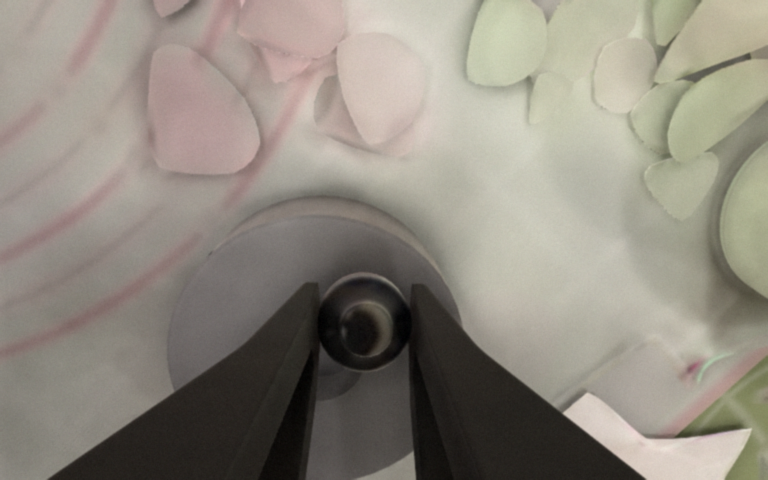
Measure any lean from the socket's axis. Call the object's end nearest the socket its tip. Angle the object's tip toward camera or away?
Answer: toward
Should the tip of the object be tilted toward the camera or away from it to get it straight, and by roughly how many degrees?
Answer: Toward the camera, 19°
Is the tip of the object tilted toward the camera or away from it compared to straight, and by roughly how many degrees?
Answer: Away from the camera, 19°
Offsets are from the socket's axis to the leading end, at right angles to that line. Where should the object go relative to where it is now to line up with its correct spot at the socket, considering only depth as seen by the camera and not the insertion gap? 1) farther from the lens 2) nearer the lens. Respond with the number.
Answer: 1
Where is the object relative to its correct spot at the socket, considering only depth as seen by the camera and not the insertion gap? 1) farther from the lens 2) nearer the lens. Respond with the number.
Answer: 2
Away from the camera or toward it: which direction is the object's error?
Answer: Toward the camera.
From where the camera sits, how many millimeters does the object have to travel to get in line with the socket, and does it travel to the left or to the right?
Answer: 10.3 mm, to the left
